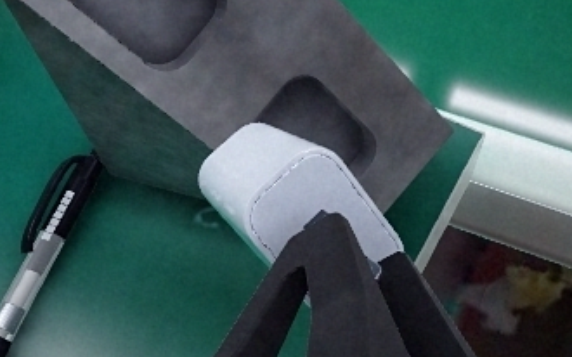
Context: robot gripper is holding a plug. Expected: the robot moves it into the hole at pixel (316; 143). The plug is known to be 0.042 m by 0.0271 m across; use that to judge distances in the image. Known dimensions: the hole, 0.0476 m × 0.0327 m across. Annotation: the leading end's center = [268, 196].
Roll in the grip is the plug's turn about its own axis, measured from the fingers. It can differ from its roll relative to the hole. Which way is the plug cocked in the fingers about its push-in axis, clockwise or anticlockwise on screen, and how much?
clockwise, 10°
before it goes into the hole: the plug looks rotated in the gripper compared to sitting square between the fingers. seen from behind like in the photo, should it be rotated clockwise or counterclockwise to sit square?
counterclockwise
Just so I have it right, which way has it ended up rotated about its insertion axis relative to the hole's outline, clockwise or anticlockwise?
Clockwise
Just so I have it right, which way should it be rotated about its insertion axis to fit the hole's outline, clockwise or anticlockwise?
Anticlockwise
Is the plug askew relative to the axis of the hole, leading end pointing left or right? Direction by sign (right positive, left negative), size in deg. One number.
1
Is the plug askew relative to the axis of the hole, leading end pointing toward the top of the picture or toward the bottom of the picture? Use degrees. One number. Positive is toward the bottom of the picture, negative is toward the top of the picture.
9
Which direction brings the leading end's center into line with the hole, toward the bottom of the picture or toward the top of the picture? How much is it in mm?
0.6 mm up
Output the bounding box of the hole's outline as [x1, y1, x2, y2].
[237, 63, 386, 213]
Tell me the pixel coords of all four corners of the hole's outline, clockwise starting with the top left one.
[302, 63], [386, 146], [328, 213], [237, 139]
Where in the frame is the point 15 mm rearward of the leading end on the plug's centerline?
[286, 209]
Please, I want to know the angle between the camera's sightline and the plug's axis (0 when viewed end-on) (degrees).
24
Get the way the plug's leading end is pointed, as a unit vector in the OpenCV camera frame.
[-0.40, -0.22, 0.89]
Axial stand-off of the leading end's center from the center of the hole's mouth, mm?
34.0 mm
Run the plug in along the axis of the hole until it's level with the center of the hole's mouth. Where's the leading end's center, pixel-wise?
[231, 157]
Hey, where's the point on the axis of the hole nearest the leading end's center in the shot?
[362, 177]
